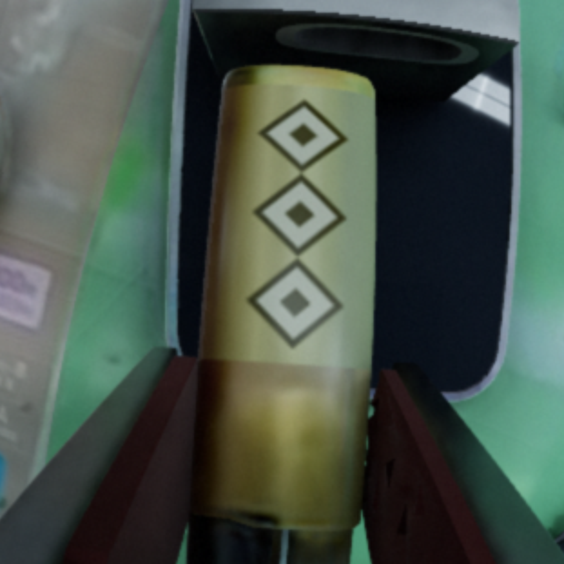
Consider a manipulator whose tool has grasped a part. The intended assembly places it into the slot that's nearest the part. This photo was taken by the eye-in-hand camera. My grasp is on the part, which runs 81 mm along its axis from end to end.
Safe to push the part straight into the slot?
Not yet. Swing the part's back end 17.1 degrees further from the camera, pivoting on its leading end. Shift the part 12.5 mm to the right. Then slide it straight in.
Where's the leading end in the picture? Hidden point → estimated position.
(299, 78)
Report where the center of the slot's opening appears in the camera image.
(378, 43)
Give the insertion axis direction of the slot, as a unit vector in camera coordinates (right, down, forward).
[0.05, -0.97, -0.24]
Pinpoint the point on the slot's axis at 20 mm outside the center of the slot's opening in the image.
(375, 161)
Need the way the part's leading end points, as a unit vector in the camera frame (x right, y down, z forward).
[0.06, -1.00, 0.05]
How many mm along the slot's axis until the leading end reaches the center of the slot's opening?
6.7 mm
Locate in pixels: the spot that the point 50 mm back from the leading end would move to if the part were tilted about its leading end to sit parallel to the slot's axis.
(284, 382)
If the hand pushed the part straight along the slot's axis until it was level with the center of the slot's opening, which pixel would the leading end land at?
(300, 41)
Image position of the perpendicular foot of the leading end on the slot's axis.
(378, 81)
